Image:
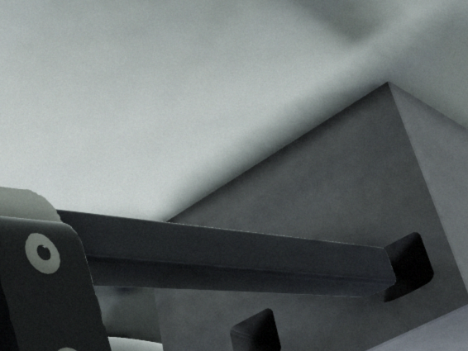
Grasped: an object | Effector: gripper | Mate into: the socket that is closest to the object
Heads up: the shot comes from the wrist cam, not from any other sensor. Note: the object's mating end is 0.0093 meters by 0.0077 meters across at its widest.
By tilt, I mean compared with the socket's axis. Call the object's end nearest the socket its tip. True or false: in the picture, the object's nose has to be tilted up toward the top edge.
False

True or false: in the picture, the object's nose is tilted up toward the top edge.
True

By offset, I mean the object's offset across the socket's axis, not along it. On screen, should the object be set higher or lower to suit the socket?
higher

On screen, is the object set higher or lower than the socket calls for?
lower

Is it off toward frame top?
No

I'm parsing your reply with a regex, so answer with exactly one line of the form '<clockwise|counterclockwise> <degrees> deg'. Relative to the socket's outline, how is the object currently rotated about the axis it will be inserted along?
clockwise 4 deg

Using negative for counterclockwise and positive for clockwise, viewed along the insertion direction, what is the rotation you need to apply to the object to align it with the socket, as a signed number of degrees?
-4°

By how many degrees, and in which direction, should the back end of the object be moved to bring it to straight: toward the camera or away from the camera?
6°, away from the camera

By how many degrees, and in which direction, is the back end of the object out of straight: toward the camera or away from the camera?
6°, toward the camera

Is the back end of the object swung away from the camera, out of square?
No
